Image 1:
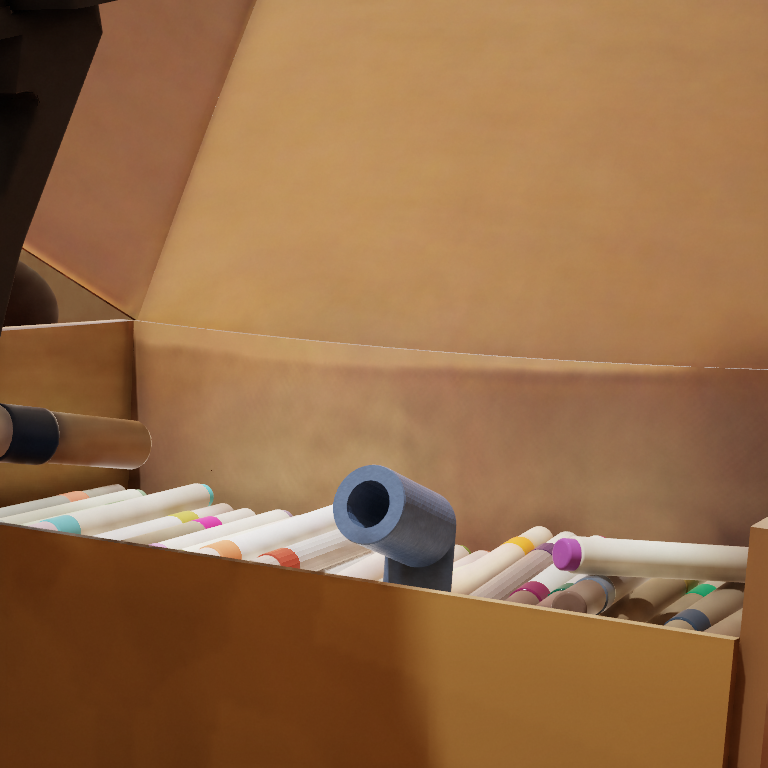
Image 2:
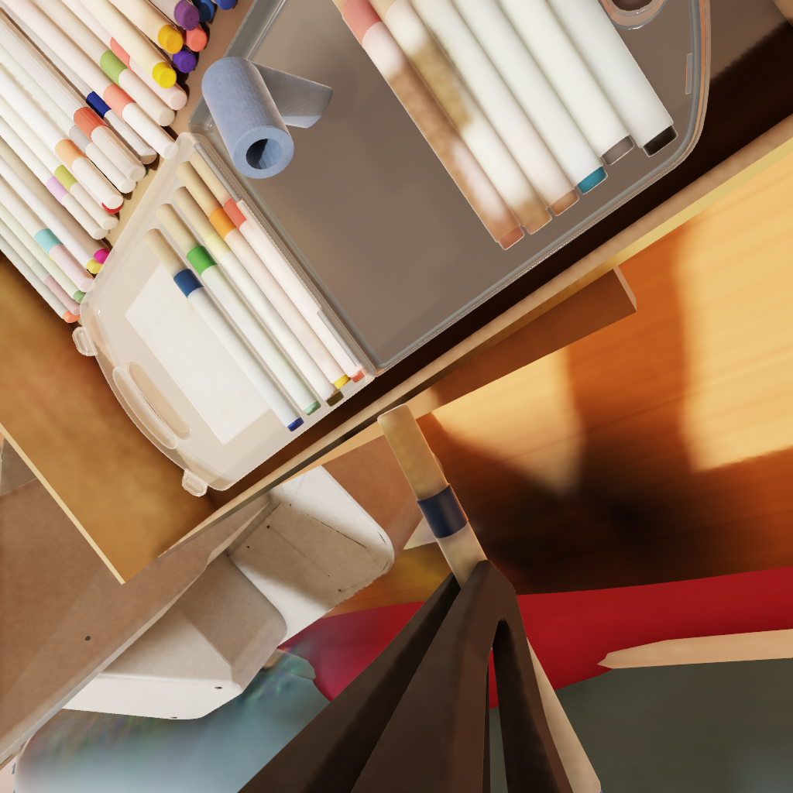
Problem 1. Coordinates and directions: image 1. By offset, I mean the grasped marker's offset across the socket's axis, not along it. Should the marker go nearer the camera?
Yes
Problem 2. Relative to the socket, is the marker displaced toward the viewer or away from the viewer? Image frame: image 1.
Away from the viewer
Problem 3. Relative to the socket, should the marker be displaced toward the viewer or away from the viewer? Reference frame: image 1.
Toward the viewer
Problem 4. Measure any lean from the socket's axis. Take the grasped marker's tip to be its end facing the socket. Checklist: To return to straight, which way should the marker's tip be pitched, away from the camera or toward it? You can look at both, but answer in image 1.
The tip should be pitched 4° away from the camera.
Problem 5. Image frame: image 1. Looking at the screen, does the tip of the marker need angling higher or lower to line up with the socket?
Lower
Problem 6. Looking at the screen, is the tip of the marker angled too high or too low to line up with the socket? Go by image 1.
Too high
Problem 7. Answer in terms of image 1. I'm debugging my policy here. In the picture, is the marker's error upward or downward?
Downward
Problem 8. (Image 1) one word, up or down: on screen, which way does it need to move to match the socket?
up
